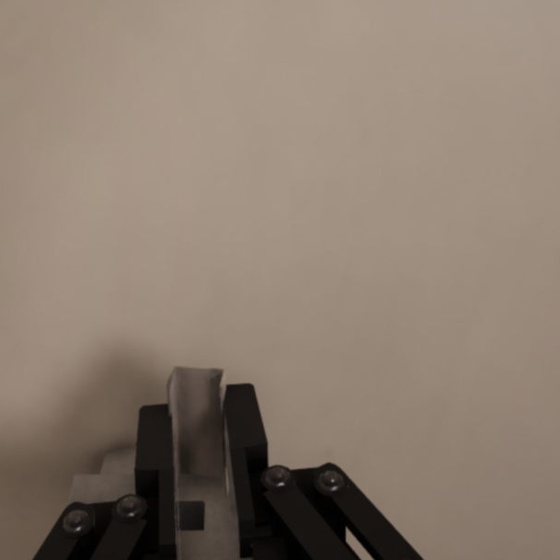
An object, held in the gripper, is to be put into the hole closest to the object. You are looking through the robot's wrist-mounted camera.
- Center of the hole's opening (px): (176, 515)
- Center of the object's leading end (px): (202, 484)
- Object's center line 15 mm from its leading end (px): (199, 426)
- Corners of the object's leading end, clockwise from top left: (179, 472), (231, 476), (227, 498), (173, 493)
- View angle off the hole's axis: 39°
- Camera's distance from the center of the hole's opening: 22.1 cm
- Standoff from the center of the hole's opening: 8.1 mm
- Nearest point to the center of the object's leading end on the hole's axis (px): (173, 488)
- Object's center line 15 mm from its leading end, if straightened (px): (199, 433)
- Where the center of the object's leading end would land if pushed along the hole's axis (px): (204, 511)
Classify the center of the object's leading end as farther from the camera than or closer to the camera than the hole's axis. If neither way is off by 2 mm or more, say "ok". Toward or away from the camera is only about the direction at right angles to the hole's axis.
ok
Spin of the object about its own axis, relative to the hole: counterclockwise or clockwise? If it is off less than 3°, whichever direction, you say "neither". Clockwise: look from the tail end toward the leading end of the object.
Clockwise
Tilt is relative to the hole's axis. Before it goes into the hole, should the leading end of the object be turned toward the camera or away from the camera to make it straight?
away
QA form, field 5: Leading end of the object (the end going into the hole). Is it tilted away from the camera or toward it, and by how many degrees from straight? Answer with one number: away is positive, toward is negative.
-8°
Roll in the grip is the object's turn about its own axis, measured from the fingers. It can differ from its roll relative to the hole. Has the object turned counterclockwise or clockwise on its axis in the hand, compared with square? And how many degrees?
13° clockwise
